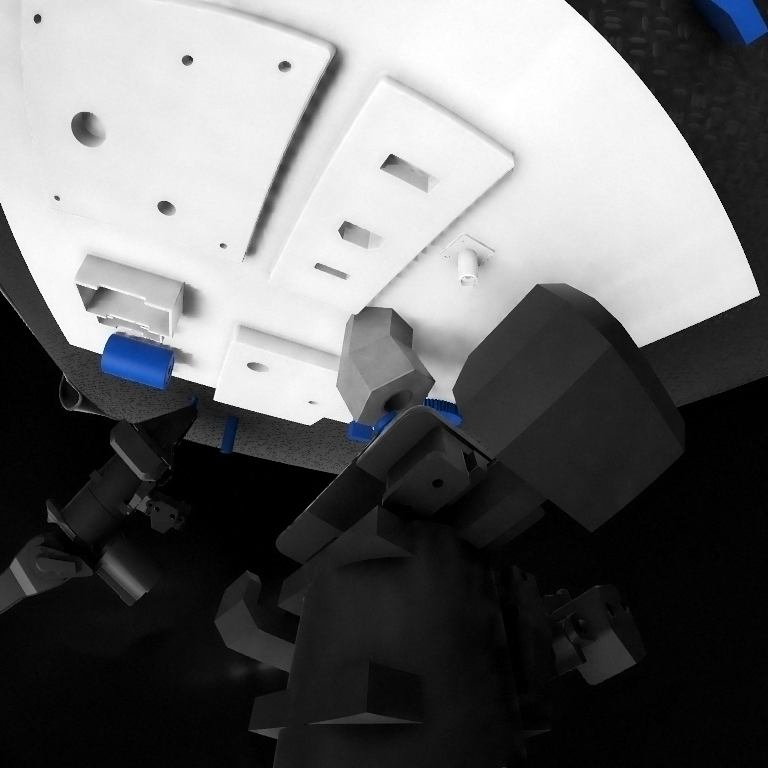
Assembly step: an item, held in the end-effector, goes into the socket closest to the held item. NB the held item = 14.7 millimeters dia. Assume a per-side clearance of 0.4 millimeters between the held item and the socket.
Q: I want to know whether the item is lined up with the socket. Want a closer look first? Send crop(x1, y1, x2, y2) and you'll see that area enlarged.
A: crop(330, 350, 450, 470)
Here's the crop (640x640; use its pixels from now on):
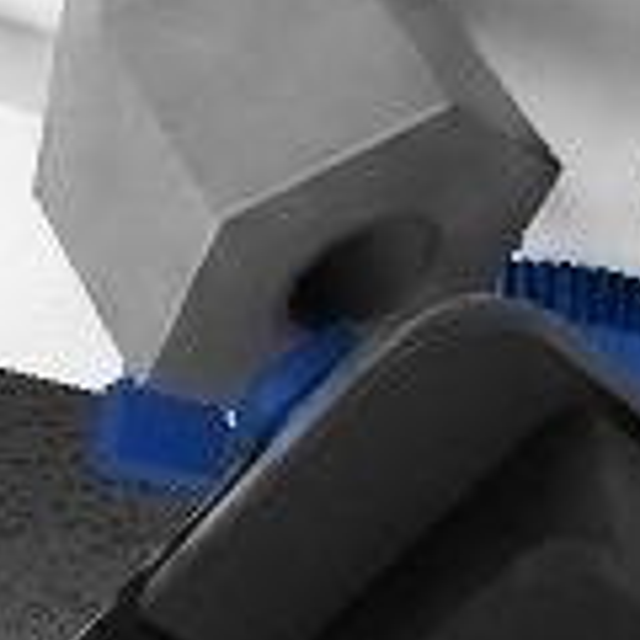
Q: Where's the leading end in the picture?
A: (291, 370)
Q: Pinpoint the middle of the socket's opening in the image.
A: (357, 278)
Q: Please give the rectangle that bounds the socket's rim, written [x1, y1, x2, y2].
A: [286, 223, 426, 330]
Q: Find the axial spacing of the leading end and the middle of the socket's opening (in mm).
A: 7.1
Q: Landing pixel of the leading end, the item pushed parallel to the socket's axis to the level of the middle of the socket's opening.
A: (257, 313)
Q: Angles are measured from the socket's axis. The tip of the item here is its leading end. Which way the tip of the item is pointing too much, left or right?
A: It points too much to the left.
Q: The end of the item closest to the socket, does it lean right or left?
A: It leans left.
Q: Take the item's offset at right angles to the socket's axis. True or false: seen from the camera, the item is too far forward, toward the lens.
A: True
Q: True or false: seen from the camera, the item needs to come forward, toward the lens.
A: False
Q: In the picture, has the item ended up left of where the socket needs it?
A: Yes
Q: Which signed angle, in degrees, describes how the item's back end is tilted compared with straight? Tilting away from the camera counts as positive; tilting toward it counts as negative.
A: +15.1°
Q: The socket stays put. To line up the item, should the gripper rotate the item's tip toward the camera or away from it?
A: Rotate the tip 15.1° away from the camera.
